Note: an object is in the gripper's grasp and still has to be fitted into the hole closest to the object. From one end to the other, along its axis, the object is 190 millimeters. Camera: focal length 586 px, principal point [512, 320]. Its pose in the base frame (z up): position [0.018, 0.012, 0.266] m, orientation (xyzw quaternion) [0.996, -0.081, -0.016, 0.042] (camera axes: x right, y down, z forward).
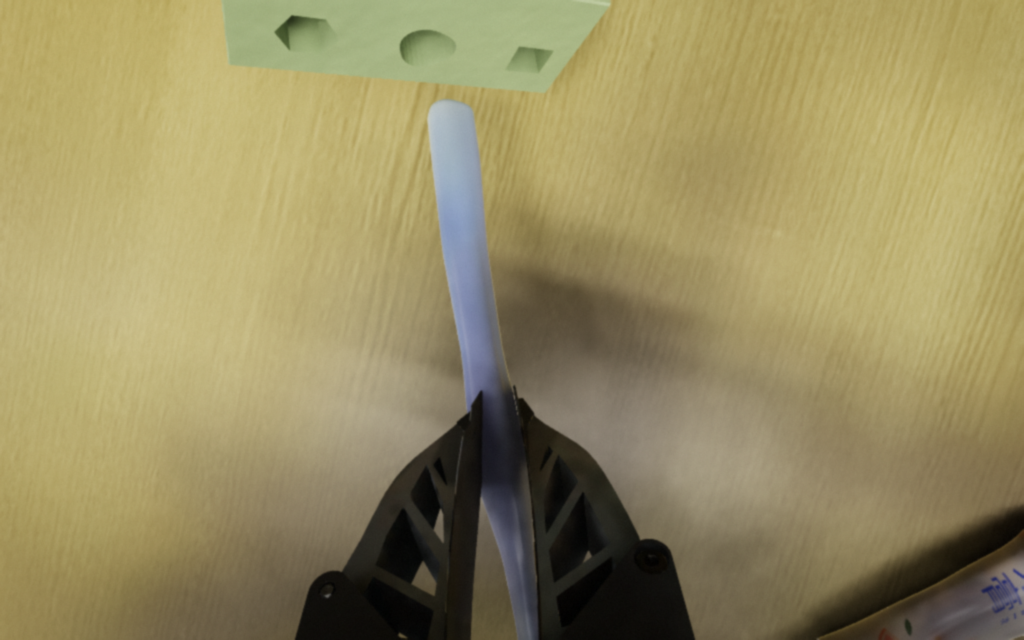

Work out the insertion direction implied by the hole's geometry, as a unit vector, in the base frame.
[0.00, 0.97, -0.25]
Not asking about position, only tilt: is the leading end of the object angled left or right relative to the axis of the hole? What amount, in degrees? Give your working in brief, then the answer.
Leading end at [447, 107]
50 mm back along its center line: [469, 263]
If it were straight, that would be at [470, 263]
The difference has a component of 1.5 px left
At about 3.44 px/mm, that's 1.5 / 3.44 = 0.4 mm
Its back end leans asin(0.4 / 50) = 0° that way
So: 0°
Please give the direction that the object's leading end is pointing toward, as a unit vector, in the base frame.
[0.01, 0.97, -0.26]
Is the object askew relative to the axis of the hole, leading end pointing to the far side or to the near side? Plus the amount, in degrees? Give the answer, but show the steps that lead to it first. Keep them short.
If it were straight, the object would be seen about 60° from end-on
It's seen about 59° from end-on
Its back end leans 60 - 59 = 1° to the near side, so its leading end points to the far side
So: Far side, 1°
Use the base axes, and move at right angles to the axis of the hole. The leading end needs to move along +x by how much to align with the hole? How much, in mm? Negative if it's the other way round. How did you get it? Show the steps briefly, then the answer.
Move right ≈ -3.9 mm, along [0.99, -0.03, -0.10]
Move to the far side ≈ -5.7 mm, along [-0.11, -0.25, -0.96]
x: -3.9 × 0.99 + -5.7 × -0.11 = -3.2 mm
So: -3.2
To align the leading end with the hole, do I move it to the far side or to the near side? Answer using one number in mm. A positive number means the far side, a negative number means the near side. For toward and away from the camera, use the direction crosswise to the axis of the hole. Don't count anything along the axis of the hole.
-5.7
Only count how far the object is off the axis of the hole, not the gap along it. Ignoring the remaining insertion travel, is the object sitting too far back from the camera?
Yes.
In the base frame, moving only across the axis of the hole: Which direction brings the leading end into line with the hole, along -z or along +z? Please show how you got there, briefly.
Move right ≈ -3.9 mm, along [0.99, -0.03, -0.10]
Move to the far side ≈ -5.7 mm, along [-0.11, -0.25, -0.96]
z: -3.9 × -0.1 + -5.7 × -0.96 = 5.9 mm
So: +z
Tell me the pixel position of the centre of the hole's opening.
[426, 49]
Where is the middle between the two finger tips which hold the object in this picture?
[491, 392]
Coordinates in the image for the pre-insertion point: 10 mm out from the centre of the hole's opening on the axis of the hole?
[430, 79]
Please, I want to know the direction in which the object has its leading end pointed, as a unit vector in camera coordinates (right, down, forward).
[-0.14, -0.97, 0.18]
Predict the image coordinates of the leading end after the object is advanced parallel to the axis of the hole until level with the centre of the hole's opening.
[440, 59]
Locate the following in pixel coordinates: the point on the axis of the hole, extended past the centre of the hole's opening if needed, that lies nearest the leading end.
[433, 98]
